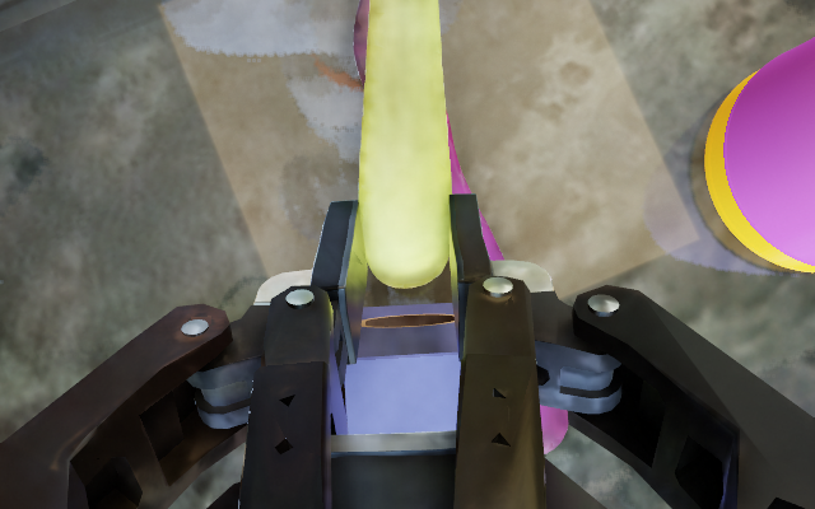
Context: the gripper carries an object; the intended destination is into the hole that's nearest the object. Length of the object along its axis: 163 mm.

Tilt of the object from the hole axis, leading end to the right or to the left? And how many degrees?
right, 1 degree
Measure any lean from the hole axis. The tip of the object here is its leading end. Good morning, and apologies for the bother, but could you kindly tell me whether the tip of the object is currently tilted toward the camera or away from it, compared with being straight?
Away
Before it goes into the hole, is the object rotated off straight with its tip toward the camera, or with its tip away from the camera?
It's rotated with its tip away from the camera.
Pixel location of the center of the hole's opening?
(410, 320)
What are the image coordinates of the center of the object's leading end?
(408, 286)
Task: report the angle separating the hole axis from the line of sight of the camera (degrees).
60 degrees
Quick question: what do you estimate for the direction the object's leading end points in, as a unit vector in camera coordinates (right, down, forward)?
[0.03, 0.84, 0.54]
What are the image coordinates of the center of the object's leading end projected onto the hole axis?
(409, 285)
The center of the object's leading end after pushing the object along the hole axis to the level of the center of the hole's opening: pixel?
(409, 321)
